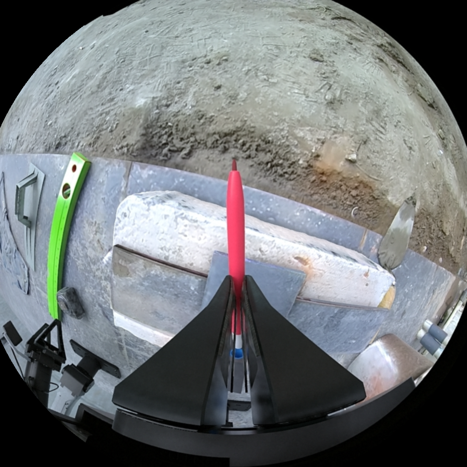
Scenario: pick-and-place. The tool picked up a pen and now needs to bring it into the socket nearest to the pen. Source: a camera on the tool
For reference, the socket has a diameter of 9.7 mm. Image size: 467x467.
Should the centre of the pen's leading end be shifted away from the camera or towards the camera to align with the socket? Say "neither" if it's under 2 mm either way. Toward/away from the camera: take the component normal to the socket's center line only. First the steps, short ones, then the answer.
Leading end at (238, 345), socket at (237, 353)
Gap along the axis ≈ 3.2 mm
Pushed straight in, it lands at (238, 348)
Its miss has a component of 5.2 px away from the camera
Scale that way ≈ 0.9 px/mm
Offset = 5.2 / 0.9 = 5.8 mm
Answer: Towards

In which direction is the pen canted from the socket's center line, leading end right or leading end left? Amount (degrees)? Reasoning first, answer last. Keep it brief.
Leading end at (238, 345)
50 mm back along its center line: (237, 300)
If it were straight, that would be at (242, 294)
The difference has a component of 4.7 px left
At about 1.57 px/mm, that's 4.7 / 1.57 = 3.0 mm
Its back end leans asin(3.0 / 50) = 3° that way, so its leading end points right
Answer: Right, 3°

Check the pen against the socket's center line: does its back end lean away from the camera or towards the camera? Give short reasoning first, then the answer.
If it were straight, the pen would be seen about 42° from end-on
It's seen about 34° from end-on
Its back end leans 42 - 34 = 8° towards the camera, so its leading end points away from the camera
Answer: Towards
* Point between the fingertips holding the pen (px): (237, 284)
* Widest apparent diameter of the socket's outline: 13 px
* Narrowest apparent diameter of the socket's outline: 9 px
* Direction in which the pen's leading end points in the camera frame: [0.03, 0.94, 0.33]
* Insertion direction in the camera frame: [-0.05, 0.98, 0.20]
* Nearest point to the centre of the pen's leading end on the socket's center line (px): (237, 350)
